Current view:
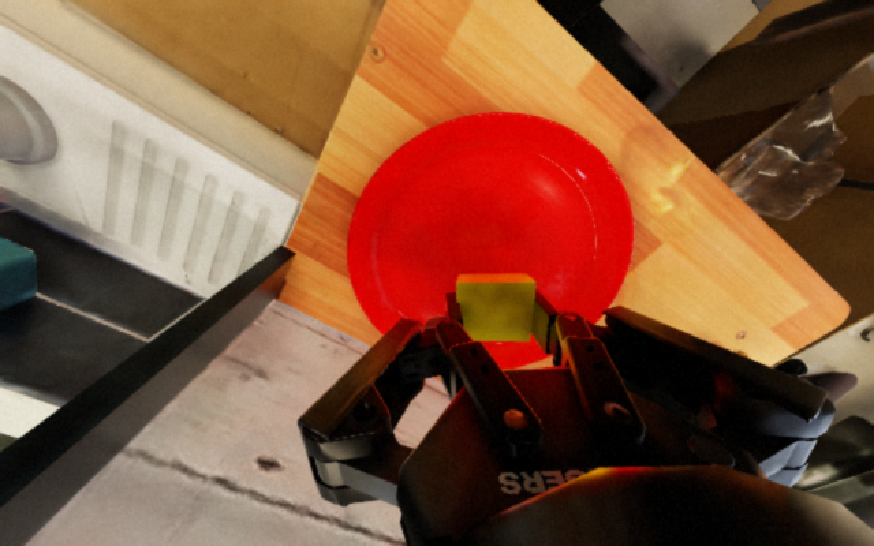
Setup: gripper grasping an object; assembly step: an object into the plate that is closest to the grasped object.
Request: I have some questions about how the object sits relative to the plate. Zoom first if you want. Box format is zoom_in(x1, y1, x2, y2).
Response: zoom_in(320, 0, 830, 510)
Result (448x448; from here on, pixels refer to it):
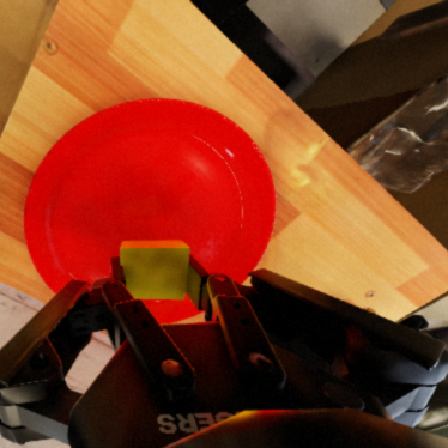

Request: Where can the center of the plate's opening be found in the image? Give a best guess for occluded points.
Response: [145, 239]

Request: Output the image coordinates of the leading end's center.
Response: [150, 263]

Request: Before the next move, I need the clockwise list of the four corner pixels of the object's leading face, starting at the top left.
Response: [122, 239], [181, 239], [177, 285], [124, 284]

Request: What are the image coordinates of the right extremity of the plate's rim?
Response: [272, 205]

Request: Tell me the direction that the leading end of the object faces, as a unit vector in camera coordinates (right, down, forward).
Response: [0.12, -0.47, 0.87]

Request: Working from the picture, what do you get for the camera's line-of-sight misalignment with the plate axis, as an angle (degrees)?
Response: 28.3

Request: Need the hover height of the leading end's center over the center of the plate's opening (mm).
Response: 12.0

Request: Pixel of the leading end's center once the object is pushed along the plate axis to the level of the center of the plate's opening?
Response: [148, 255]

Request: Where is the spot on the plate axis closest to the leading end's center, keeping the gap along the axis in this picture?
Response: [147, 247]

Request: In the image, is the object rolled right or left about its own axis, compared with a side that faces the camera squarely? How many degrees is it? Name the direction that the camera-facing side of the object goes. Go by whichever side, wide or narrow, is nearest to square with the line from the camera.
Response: 5.5° right

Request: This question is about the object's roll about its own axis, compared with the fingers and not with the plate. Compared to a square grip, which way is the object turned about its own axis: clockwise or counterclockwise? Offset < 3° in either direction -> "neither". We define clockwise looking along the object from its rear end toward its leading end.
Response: neither

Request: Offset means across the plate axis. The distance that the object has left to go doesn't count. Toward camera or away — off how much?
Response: 14.0 mm away from the camera.

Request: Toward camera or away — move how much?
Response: 14.0 mm toward the camera.

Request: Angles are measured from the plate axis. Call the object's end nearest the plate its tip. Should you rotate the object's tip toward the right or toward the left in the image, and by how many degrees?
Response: Toward the left, 5.3°

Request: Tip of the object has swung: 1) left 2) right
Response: 2
